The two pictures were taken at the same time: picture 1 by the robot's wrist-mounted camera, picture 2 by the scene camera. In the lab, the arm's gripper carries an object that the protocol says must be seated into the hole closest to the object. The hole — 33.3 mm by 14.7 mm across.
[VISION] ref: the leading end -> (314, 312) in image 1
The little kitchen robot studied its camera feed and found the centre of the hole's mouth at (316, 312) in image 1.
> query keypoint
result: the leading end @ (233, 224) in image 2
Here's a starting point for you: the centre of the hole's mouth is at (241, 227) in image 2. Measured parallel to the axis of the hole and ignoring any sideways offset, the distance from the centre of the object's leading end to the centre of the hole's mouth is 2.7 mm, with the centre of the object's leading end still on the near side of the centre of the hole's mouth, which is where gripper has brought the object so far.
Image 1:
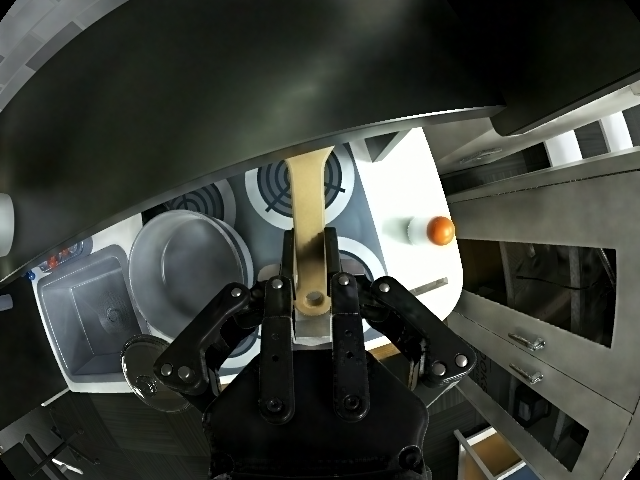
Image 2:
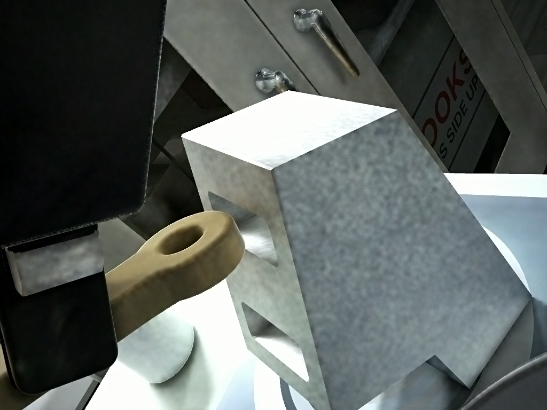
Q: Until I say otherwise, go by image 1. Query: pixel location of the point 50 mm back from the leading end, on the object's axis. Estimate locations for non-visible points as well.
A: (310, 247)
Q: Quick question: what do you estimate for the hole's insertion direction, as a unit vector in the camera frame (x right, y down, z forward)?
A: [0.02, 0.87, 0.50]
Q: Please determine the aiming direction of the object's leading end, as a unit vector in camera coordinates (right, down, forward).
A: [0.04, 0.92, 0.38]
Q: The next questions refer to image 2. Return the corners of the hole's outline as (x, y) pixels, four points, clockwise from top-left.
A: (206, 189), (267, 220), (280, 269), (219, 233)
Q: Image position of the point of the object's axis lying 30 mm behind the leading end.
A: (137, 289)
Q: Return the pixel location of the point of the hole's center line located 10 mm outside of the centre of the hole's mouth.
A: (209, 243)
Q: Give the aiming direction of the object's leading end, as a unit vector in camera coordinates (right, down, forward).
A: [0.77, -0.52, 0.37]
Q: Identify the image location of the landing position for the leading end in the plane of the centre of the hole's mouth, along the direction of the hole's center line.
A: (241, 220)
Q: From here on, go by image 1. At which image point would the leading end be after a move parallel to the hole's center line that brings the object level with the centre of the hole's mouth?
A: (314, 315)
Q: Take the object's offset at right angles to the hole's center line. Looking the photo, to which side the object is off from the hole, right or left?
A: Left
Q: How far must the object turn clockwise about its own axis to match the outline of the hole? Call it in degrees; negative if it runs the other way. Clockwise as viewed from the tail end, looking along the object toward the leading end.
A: 5
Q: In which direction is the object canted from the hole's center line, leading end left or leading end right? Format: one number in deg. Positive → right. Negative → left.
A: 1
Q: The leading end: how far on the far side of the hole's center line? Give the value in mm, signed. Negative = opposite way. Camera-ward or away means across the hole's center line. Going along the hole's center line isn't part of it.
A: -2.6
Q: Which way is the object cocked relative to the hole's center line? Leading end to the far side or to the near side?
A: Near side
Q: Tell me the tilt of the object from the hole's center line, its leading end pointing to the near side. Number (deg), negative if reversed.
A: 8
